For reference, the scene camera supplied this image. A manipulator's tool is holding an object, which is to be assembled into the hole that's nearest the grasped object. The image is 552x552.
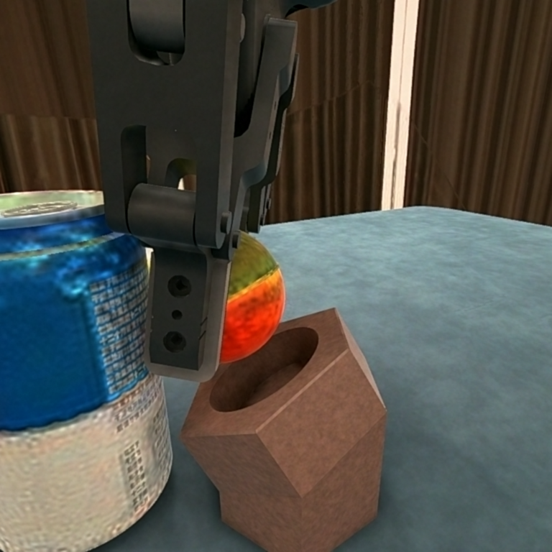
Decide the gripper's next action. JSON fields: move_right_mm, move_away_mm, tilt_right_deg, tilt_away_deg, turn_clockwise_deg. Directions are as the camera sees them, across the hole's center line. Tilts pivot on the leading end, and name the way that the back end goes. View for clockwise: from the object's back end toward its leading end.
{"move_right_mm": 1.7, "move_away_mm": -6.0, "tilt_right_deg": -5, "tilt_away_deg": -3, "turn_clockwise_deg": 0}
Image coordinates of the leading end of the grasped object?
x=248, y=352
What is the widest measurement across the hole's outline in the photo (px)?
129 px
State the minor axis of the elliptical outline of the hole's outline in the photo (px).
50 px
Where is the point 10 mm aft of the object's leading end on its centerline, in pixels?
x=236, y=329
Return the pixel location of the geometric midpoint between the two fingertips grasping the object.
x=204, y=328
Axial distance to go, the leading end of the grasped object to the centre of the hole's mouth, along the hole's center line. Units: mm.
5 mm
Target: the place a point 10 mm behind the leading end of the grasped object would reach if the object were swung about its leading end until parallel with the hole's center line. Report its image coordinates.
x=234, y=330
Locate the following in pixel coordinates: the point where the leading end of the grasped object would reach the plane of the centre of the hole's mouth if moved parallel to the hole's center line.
x=255, y=363
